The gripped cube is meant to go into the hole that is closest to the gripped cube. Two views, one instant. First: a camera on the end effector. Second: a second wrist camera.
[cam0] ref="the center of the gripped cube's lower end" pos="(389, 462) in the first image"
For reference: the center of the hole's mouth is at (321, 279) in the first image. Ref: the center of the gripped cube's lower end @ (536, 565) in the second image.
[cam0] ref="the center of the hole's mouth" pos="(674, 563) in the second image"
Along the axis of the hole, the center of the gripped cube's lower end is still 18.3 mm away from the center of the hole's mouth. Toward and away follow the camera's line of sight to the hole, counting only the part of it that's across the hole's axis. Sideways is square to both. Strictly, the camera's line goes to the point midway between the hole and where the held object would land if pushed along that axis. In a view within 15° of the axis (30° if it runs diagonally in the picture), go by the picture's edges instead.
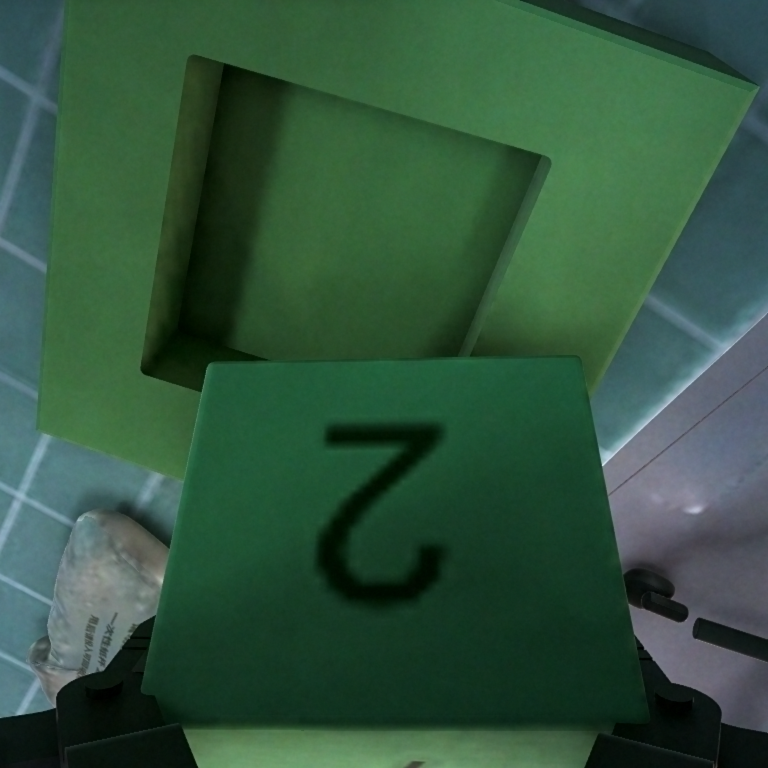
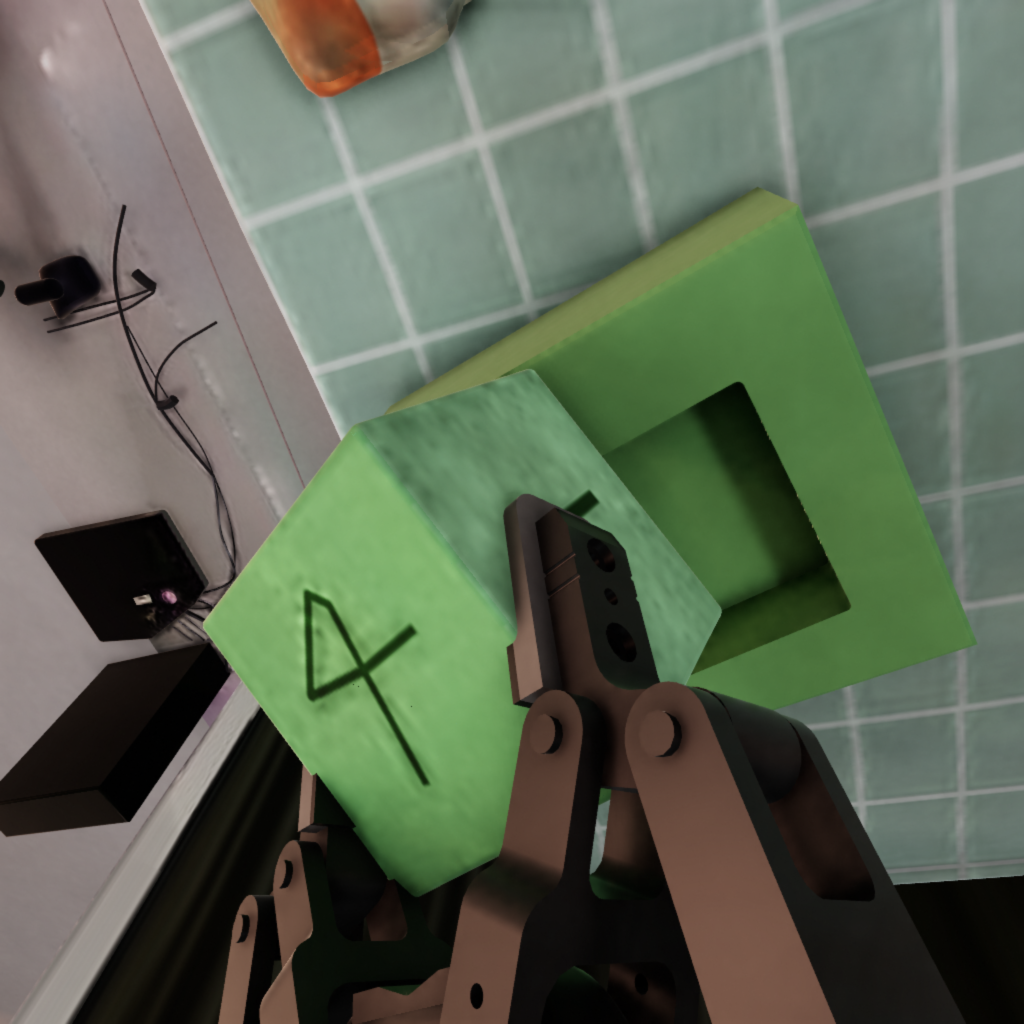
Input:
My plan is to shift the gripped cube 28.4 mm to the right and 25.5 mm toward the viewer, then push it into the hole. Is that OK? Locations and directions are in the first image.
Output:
No. That move goes the wrong way. Swing the gripped cube's back end 15° to the left and 17° toward the viewer, pivoting on its leading end. Twist it 14° clockwise, as seen from its back end. Shift the gripped cube 28.4 mm to the left and 25.5 mm toward the viewer. Then push it straight in.
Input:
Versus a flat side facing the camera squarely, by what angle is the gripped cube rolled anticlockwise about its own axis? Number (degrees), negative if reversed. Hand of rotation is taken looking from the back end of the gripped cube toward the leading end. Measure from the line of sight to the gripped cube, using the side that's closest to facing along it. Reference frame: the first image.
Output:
-1
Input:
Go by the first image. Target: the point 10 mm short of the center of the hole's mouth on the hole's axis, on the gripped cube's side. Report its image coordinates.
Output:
(310, 297)
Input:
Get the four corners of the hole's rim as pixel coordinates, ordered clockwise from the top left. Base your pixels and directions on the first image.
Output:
(191, 32), (553, 160), (422, 470), (139, 372)
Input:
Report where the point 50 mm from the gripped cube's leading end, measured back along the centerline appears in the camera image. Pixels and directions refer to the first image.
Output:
(386, 702)
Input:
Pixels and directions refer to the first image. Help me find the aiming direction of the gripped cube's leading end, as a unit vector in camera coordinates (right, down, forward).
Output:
[0.02, -0.78, 0.62]
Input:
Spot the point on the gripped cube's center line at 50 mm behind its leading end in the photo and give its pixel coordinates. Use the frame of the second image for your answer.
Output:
(424, 660)
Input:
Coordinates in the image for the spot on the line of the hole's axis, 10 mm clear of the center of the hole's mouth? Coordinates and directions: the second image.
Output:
(677, 583)
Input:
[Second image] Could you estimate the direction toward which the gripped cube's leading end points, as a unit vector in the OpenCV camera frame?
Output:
[0.47, -0.31, 0.83]
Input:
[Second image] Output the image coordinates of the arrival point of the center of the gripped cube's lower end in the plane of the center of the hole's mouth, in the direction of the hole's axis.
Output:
(542, 528)
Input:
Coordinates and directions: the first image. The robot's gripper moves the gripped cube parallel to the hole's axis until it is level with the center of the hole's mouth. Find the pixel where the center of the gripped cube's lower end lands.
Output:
(401, 416)
